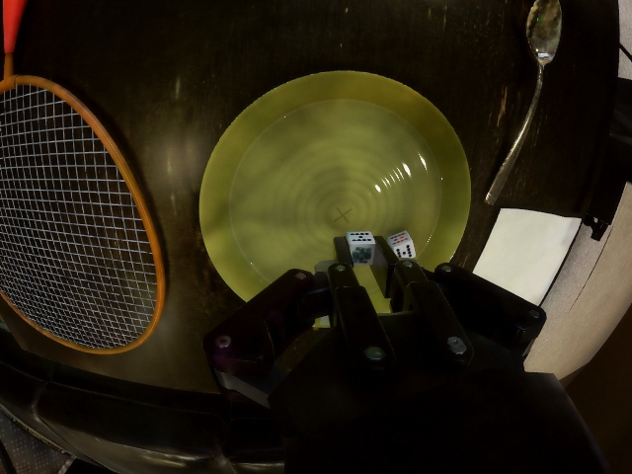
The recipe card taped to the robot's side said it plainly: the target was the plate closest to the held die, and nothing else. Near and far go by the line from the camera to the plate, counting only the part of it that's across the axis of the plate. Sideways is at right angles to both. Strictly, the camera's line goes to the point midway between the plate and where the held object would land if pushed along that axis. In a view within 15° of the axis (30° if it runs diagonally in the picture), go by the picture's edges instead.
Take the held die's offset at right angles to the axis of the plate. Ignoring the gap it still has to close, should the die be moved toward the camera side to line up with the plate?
Yes
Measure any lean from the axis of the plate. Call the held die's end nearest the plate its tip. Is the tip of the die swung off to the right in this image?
Yes.
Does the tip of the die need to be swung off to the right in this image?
No.
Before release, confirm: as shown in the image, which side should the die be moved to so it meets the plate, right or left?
Left
